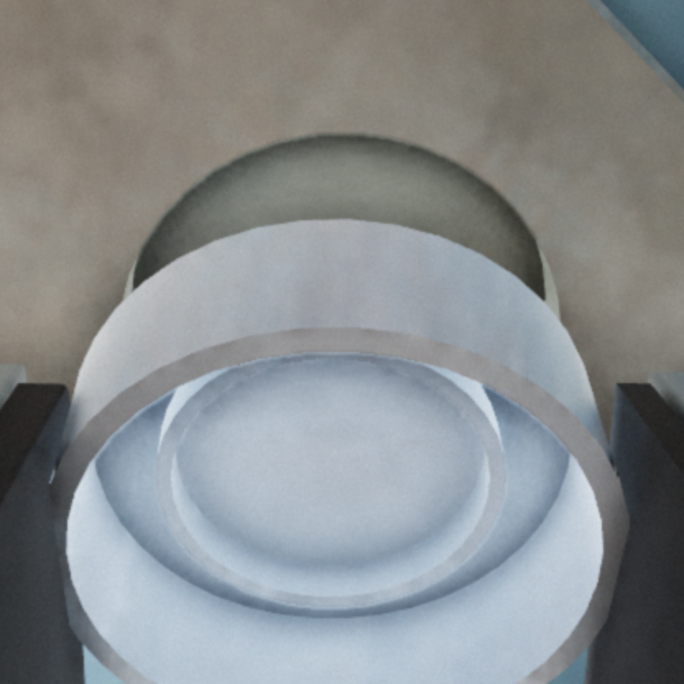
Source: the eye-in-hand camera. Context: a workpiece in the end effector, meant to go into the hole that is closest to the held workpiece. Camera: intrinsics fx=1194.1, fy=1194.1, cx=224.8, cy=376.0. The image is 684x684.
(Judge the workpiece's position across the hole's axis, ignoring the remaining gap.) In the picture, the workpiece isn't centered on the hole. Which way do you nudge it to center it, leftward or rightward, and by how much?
Rightward, 1 mm
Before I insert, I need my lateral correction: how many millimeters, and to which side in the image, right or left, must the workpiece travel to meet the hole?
1 mm, right
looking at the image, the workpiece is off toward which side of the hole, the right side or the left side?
the left side
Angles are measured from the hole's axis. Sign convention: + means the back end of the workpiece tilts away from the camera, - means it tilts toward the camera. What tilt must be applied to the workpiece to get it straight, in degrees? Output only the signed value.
-10
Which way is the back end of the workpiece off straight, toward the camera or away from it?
Away from the camera, by 10°.
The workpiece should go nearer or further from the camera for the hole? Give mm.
Further, 2 mm.
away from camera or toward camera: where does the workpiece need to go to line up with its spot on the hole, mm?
away from camera, 2 mm
